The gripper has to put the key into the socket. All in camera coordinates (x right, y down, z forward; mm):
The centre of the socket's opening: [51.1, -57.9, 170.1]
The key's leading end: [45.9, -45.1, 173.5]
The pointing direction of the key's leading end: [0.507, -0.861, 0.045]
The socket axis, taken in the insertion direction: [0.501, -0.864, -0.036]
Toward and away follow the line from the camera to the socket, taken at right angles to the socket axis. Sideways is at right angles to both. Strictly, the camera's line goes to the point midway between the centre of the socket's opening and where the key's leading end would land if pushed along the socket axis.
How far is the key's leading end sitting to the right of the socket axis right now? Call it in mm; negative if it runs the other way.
+1.6
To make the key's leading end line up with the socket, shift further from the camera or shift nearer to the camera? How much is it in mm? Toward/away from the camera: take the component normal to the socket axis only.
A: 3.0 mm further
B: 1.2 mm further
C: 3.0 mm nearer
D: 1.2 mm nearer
C
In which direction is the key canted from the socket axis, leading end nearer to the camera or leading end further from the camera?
further
